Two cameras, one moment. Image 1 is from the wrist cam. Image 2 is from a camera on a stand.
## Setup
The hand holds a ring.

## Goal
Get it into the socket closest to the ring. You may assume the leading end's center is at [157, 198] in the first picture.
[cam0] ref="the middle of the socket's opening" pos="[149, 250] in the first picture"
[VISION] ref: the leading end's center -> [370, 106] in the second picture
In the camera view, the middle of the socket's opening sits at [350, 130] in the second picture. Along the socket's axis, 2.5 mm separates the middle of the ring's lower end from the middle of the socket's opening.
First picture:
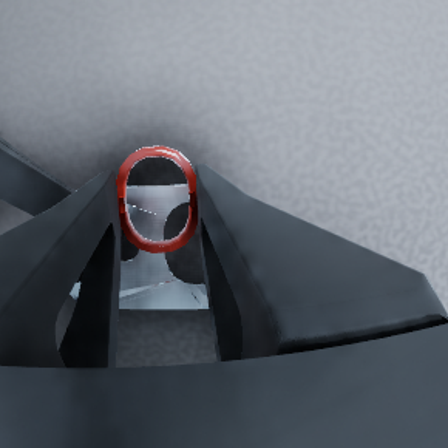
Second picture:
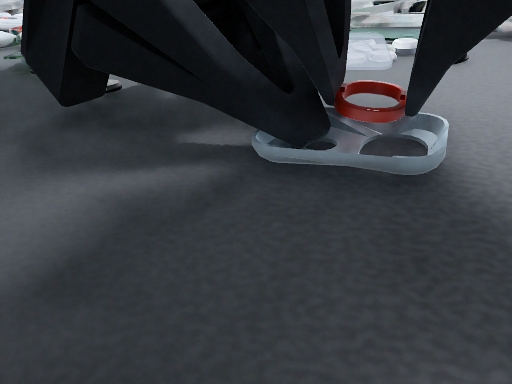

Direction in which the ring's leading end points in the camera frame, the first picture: [-0.02, -0.10, 0.99]
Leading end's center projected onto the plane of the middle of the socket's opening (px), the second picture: [370, 114]
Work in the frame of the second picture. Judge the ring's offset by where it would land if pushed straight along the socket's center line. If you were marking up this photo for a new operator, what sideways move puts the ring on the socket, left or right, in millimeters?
Left, 5.8 mm
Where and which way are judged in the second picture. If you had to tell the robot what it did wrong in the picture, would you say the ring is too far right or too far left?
I'd say it's too far right.
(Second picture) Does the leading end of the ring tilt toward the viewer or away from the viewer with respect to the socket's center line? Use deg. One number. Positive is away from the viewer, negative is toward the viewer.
2
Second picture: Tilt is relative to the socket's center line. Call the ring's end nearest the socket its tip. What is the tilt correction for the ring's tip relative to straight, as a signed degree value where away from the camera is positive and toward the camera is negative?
-2°
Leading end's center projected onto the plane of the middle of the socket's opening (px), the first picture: [159, 197]
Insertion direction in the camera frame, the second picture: [0.06, 0.89, 0.46]
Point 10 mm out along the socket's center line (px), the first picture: [144, 260]
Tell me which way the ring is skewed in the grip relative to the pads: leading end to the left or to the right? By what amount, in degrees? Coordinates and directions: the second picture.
0 degrees
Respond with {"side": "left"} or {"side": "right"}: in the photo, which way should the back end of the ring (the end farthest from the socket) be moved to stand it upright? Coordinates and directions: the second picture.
{"side": "left"}
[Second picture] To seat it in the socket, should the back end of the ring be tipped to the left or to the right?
left
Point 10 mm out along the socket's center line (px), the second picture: [351, 96]
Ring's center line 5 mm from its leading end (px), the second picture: [373, 90]
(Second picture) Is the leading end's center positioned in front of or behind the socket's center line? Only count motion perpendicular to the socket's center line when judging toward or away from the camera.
Behind
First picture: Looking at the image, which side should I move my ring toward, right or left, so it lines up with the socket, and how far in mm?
Left, 2.7 mm
